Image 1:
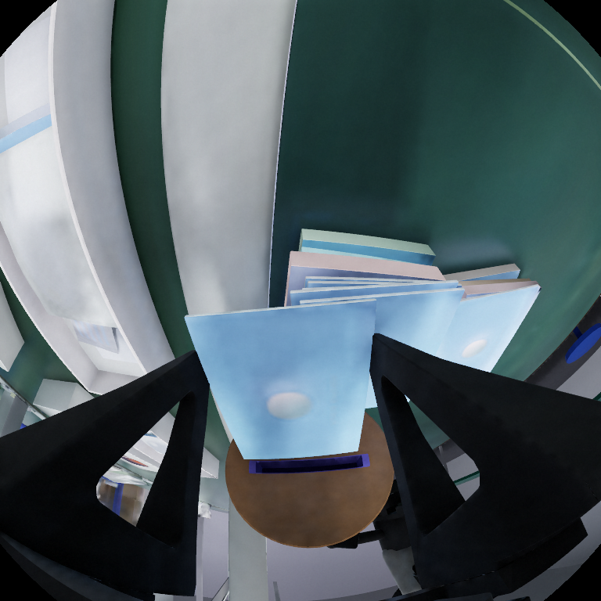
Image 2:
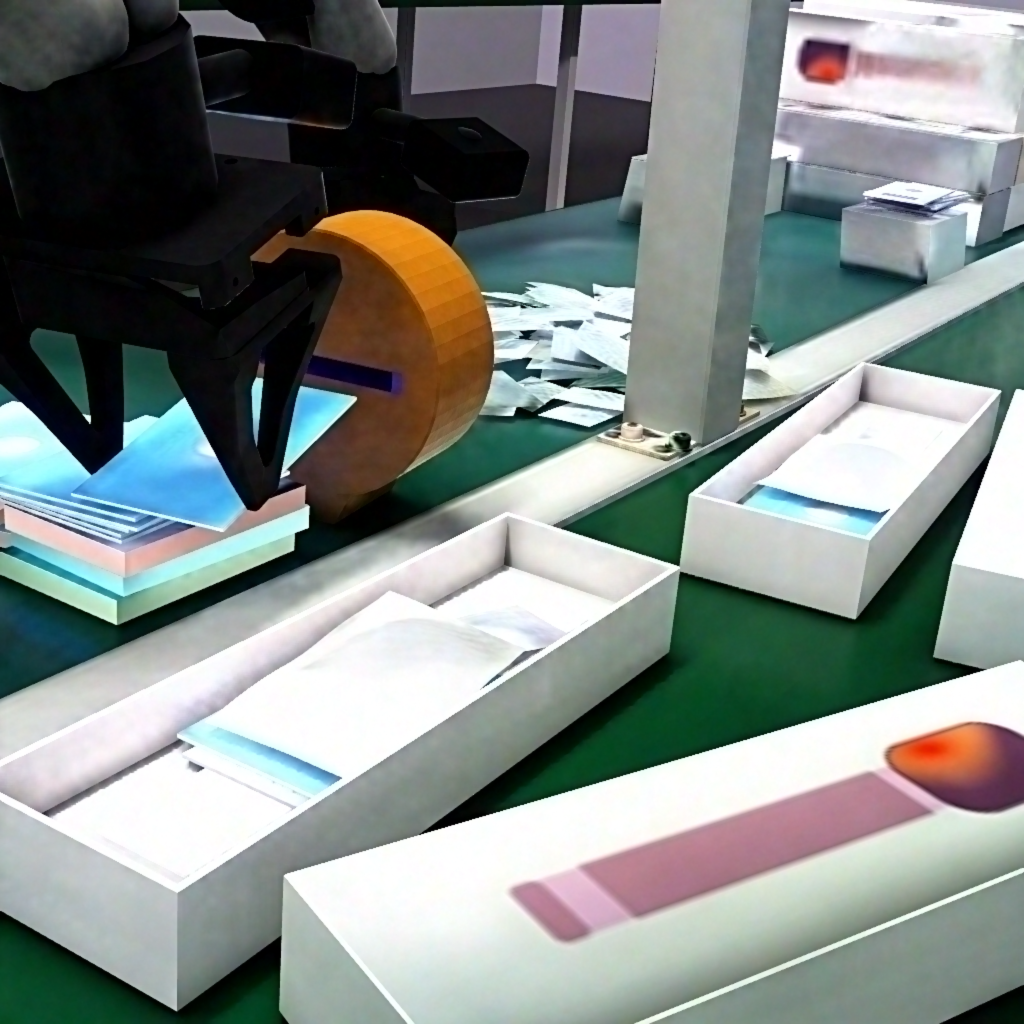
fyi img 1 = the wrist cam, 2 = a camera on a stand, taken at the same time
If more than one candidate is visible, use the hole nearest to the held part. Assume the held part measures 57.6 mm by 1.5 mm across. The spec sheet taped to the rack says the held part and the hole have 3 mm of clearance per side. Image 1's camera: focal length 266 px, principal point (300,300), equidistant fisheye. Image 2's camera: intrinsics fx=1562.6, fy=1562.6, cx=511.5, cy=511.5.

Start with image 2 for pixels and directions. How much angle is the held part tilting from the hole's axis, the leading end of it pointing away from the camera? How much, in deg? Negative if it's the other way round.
-6
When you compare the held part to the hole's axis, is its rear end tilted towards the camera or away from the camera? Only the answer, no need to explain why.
Away
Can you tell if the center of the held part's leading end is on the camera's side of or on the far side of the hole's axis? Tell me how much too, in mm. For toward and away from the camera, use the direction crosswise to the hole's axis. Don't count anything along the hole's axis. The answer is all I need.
Camera's side, 3.3 mm
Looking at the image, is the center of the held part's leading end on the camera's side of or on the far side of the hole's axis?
Camera's side
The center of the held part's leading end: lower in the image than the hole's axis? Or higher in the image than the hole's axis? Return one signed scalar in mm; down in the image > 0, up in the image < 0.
+1.8
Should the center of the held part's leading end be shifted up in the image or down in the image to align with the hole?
Up
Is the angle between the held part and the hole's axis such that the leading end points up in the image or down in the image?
Up
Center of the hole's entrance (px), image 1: (309,465)
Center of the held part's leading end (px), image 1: (300,456)
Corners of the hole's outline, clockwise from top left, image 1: (255,461), (361,455), (363,466), (255,472)
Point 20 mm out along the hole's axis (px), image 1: (308,458)
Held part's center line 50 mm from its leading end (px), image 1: (290,393)
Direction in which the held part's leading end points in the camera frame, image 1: [0.08, 0.87, 0.48]
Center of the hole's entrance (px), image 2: (316,365)
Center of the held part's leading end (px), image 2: (285,384)
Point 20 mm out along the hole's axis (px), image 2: (287,378)
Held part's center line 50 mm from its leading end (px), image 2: (208,454)
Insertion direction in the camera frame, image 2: [0.42, -0.30, 0.86]
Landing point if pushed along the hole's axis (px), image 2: (325,367)
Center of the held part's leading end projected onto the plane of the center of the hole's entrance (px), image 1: (302,466)
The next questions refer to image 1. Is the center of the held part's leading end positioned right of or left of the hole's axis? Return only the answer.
Left
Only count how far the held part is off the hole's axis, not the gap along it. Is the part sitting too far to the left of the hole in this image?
Yes
